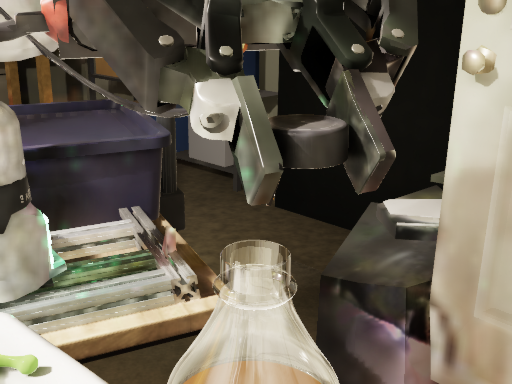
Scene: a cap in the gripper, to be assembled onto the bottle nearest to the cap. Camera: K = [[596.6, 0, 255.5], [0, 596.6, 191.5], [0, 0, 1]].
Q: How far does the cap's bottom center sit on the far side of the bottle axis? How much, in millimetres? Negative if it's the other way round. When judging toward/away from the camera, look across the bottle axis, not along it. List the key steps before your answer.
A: Bottom at [302, 156], bottle at [255, 252]
Gap along the axis ≈ 32.7 mm
Pushed straight on, it lands at [298, 246]
Its miss has a component of 7.7 px to the far side
Scale that way ≈ 1.16 px/mm
Offset = 7.7 / 1.16 = 6.6 mm
=> 6.6
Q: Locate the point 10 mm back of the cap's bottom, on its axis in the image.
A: [303, 127]
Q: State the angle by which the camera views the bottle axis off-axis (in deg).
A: 66 deg
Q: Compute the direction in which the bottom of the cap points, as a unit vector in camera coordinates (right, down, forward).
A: [0.00, 0.95, 0.32]
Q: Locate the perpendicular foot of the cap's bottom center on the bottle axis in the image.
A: [257, 160]
